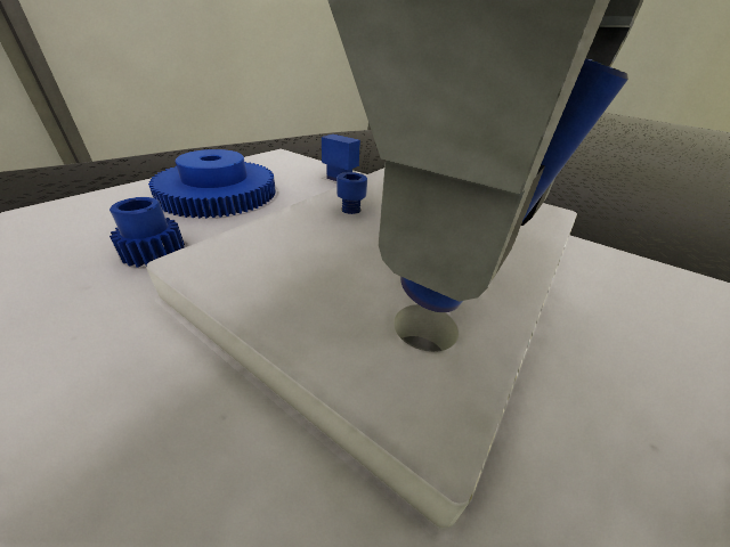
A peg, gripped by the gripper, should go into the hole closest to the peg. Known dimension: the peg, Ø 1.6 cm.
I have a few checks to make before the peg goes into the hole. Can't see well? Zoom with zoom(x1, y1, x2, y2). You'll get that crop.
zoom(340, 240, 480, 380)
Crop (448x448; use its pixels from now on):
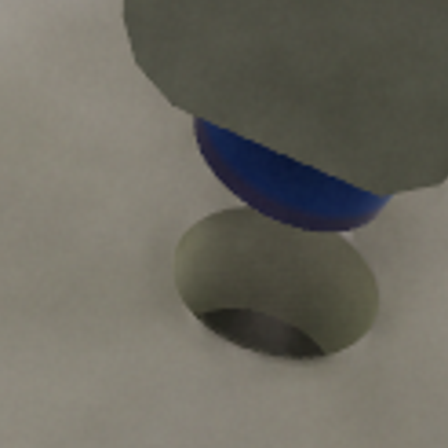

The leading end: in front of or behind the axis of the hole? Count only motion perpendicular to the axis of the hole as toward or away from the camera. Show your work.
Leading end at (290,152), hole at (274,274)
Gap along the axis ≈ 11.5 mm
Pushed straight in, it lands at (264,259)
Its miss has a component of 12.2 px away from the viewer
Scale that way ≈ 8.37 px/mm
Offset = 12.2 / 8.37 = 1.5 mm
=> Behind

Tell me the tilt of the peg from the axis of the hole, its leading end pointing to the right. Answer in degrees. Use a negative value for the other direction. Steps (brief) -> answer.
Leading end at (290,152)
10 mm back along its center line: (346,57)
If it were straight, that would be at (316,42)
The difference has a component of 32.9 px to the right
At about 14.56 px/mm, that's 32.9 / 14.56 = 2.3 mm
Its upper end leans asin(2.3 / 10) = 13° that way, so its leading end points to the left
=> -13

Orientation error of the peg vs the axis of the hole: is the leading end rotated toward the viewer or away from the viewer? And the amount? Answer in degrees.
Away, 4°

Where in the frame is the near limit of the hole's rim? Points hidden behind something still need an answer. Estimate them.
(256,350)

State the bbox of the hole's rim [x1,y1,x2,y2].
[173, 206, 377, 355]

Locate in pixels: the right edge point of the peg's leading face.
(387,194)

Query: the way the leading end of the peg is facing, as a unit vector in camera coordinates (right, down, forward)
[-0.25, 0.69, 0.68]

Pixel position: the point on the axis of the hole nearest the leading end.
(301,167)

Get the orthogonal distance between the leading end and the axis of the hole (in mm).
1.8 mm
